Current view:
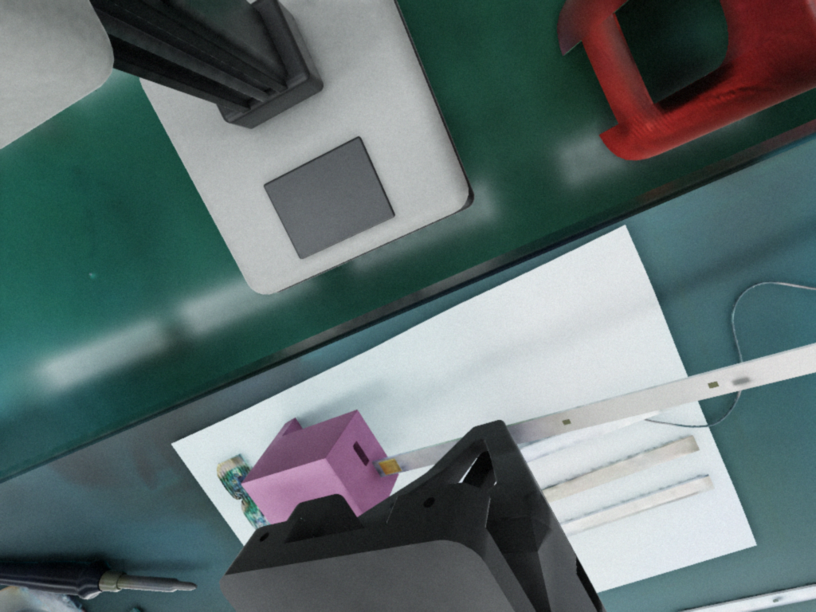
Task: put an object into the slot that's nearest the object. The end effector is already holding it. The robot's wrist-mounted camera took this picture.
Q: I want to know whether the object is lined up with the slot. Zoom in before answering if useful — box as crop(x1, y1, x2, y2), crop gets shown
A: crop(320, 410, 430, 520)
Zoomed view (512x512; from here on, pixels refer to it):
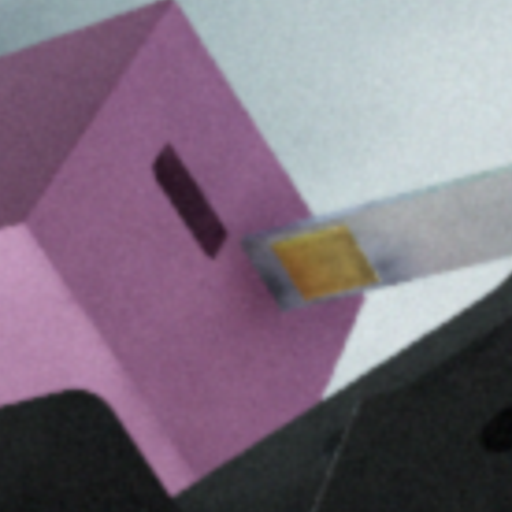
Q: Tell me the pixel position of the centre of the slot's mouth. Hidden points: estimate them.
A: (189, 201)
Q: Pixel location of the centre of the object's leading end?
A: (263, 273)
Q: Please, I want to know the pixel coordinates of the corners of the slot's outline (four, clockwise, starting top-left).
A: (167, 140), (228, 232), (211, 264), (149, 170)
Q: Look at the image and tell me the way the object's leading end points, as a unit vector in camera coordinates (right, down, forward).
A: [-0.82, 0.37, 0.44]
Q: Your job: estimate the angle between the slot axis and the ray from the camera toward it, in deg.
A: 52
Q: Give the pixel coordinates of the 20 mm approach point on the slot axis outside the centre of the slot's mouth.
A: (349, 154)
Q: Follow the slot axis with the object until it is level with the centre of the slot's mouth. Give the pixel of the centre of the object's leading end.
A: (260, 274)
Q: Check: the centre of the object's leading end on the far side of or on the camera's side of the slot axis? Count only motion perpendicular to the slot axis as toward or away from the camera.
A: Far side
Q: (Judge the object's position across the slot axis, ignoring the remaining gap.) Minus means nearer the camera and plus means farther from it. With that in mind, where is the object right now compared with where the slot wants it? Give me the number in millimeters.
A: +8.9 mm
